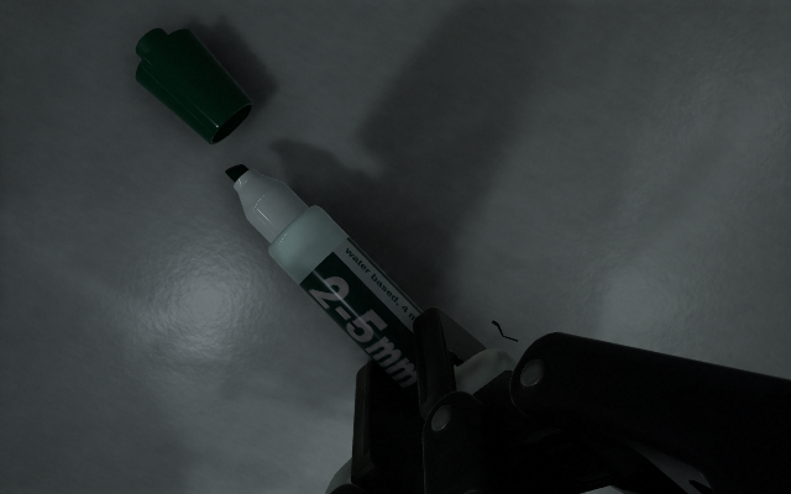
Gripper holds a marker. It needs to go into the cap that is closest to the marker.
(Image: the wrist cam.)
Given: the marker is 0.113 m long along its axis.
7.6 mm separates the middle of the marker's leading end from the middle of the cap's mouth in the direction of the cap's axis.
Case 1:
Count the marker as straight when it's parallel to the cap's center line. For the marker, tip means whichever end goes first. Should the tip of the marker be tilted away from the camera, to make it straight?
No

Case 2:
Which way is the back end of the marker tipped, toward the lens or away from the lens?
Toward the lens

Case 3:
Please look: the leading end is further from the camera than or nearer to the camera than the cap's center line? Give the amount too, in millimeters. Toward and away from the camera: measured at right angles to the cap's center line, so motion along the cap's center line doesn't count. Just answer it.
nearer, 3.3 mm

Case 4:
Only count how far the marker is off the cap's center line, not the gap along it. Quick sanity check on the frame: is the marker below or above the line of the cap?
Below

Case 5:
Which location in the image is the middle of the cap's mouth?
(232, 123)

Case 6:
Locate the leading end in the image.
(228, 166)

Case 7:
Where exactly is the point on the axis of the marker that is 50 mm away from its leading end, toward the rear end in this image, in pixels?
(368, 309)

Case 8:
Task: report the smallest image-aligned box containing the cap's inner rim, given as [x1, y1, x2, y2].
[212, 104, 251, 142]

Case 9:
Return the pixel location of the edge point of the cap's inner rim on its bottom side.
(212, 142)

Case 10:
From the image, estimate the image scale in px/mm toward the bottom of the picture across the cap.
3.9

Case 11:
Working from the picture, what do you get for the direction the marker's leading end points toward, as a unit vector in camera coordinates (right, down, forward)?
[-0.70, -0.72, -0.04]

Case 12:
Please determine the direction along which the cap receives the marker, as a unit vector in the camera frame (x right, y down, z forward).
[-0.70, -0.71, -0.12]

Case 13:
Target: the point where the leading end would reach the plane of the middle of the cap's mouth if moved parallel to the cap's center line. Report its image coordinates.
(206, 144)

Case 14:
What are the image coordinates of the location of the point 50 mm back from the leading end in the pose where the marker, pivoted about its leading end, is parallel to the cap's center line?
(370, 305)

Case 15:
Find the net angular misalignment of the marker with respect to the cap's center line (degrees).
5°
